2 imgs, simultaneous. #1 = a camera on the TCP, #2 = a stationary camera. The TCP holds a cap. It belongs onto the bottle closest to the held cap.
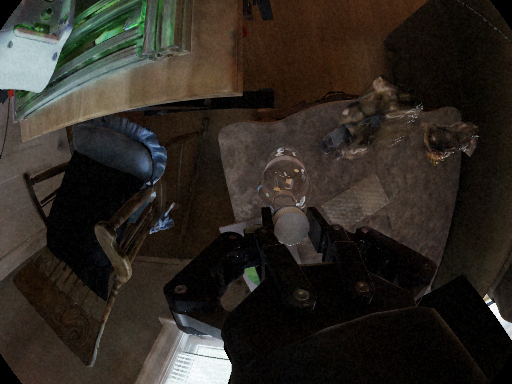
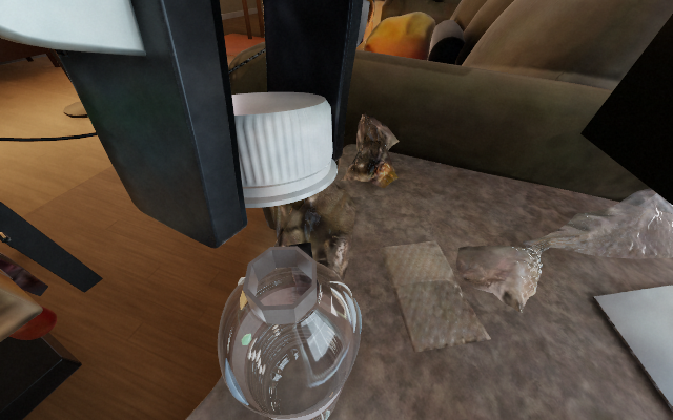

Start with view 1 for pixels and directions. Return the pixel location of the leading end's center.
x=288, y=222
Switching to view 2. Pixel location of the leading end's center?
x=271, y=173
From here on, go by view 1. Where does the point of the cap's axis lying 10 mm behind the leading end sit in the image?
x=290, y=226
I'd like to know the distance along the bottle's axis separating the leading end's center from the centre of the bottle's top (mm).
37.4
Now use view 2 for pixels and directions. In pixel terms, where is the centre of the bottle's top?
x=281, y=274
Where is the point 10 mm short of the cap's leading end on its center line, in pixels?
x=263, y=129
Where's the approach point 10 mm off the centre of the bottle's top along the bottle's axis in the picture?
x=277, y=257
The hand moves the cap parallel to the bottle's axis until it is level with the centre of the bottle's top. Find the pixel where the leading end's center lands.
x=285, y=262
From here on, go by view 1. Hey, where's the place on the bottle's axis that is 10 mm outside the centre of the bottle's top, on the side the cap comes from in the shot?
x=283, y=209
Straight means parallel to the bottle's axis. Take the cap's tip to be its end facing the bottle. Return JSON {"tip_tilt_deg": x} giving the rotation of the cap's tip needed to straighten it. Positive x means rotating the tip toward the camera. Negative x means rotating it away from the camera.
{"tip_tilt_deg": 10}
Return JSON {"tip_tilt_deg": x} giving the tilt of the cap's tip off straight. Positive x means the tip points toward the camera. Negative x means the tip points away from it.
{"tip_tilt_deg": -10}
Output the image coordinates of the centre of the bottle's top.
x=283, y=205
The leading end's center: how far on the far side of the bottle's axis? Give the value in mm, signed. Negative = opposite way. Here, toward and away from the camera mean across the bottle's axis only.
-1.5
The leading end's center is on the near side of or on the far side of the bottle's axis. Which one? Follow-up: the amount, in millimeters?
1.5 mm to the near side
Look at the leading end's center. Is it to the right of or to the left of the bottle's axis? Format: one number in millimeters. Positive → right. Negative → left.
4.7
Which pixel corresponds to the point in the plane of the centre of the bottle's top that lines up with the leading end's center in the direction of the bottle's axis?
x=288, y=203
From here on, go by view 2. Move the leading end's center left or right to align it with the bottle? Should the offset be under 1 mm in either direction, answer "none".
left
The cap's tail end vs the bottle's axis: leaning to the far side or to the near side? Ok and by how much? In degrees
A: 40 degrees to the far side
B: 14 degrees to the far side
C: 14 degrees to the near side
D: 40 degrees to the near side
B
